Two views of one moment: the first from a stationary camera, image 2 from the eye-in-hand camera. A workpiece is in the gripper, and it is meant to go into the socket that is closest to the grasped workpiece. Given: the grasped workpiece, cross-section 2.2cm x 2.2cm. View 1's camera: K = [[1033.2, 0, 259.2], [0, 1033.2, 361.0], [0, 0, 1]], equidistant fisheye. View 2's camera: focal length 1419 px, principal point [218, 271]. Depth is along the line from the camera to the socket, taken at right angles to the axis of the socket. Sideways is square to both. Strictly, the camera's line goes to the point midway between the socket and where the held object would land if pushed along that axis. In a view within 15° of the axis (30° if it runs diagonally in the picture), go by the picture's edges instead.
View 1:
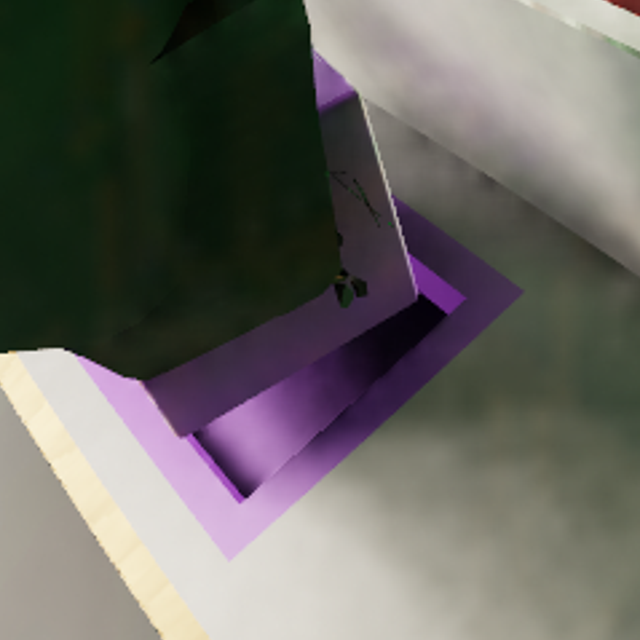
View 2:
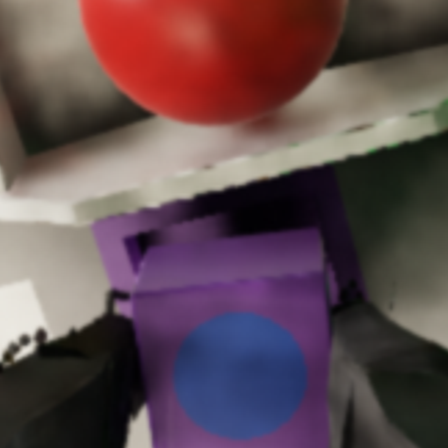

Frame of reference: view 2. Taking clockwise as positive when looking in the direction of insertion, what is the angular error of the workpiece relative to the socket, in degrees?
7°
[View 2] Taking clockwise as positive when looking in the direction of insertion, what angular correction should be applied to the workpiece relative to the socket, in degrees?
-7°
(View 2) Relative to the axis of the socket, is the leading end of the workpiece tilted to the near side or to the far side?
far side
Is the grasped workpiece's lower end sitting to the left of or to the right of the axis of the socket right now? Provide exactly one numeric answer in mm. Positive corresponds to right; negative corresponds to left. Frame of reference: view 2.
0.4
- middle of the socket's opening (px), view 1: [271, 320]
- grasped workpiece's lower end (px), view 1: [245, 287]
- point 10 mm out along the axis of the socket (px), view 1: [221, 254]
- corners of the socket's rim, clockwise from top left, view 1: [107, 336], [300, 169], [466, 302], [236, 506]
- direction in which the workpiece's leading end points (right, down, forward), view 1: [0.29, 0.57, 0.77]
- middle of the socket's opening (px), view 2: [241, 301]
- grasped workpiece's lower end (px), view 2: [243, 319]
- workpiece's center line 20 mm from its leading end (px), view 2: [240, 370]
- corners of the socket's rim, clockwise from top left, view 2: [121, 236], [314, 191], [358, 364], [174, 403]
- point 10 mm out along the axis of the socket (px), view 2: [239, 334]
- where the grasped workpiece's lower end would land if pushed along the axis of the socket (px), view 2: [244, 301]
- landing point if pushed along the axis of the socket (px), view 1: [272, 323]
